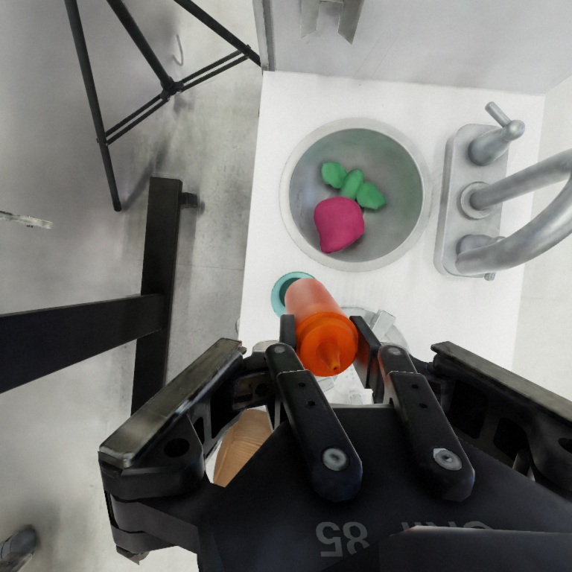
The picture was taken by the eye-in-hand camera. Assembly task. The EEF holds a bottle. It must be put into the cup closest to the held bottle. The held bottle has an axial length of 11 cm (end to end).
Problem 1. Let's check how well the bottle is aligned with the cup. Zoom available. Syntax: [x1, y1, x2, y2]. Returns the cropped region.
[200, 230, 370, 400]
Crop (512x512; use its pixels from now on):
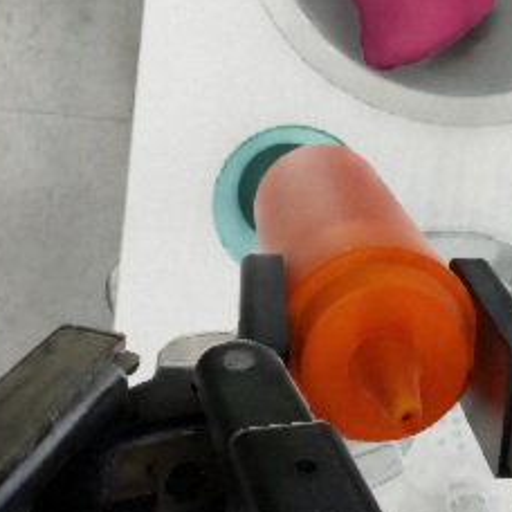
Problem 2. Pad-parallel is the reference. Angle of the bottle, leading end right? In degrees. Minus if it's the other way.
-1
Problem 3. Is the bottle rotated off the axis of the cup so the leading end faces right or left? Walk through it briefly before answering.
Leading end at (320, 207)
50 mm back along its center line: (348, 275)
If it were straight, that would be at (333, 225)
The difference has a component of 15.5 px right
At about 4.99 px/mm, that's 15.5 / 4.99 = 3.1 mm
Its tail end leans asin(3.1 / 50) = 4° that way, so its leading end points left
Final answer: left
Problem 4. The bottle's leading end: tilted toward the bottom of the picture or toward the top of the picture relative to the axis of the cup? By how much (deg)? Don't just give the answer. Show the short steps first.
Leading end at (320, 207)
50 mm back along its center line: (348, 275)
If it were straight, that would be at (333, 225)
The difference has a component of 51.4 px toward the bottom of the picture
At about 4.97 px/mm, that's 51.4 / 4.97 = 10.3 mm
Its tail end leans asin(10.3 / 50) = 12° that way, so its leading end points toward the top of the picture
Final answer: up, 12 degrees
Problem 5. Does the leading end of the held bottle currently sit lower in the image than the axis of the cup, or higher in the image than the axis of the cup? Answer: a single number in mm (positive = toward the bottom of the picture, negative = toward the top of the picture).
-1.9
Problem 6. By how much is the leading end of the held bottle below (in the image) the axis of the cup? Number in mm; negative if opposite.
-1.9
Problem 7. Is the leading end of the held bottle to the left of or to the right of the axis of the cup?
right
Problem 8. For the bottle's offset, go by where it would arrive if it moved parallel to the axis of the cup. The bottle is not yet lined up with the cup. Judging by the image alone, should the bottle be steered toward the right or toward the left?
Toward the left
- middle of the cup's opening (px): (292, 206)
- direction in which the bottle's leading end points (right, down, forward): [-0.05, -0.23, 0.97]
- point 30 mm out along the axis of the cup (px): (295, 214)
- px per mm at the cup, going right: 3.5
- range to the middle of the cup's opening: 26.5 cm
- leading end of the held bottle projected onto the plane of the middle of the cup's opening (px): (314, 199)
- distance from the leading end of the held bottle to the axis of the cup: 6.4 mm
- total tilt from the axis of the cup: 12 degrees
